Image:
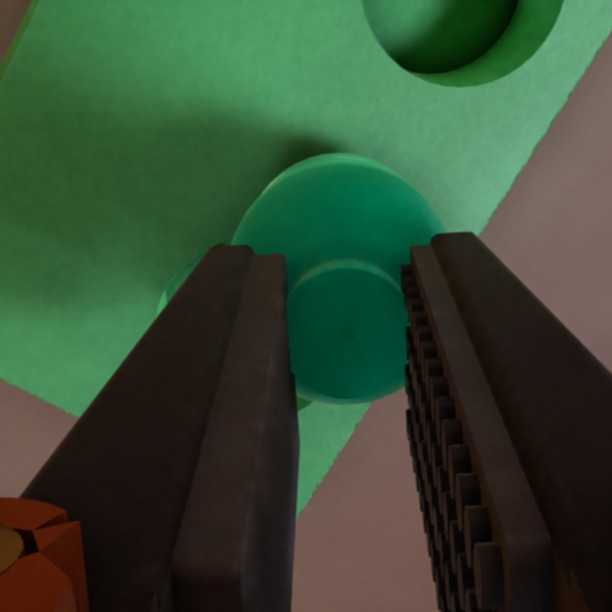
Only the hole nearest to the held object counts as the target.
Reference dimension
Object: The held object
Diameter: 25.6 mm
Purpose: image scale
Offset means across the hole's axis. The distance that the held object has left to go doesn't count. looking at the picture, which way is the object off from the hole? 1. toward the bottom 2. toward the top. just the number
2
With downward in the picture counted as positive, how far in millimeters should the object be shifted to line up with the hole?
+14.0 mm
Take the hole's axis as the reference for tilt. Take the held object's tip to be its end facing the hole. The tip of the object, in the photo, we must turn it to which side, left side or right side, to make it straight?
left
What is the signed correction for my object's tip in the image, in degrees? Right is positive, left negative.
-4°
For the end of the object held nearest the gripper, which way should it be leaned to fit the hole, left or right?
right
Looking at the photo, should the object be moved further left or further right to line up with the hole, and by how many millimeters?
Further left, 11.4 mm
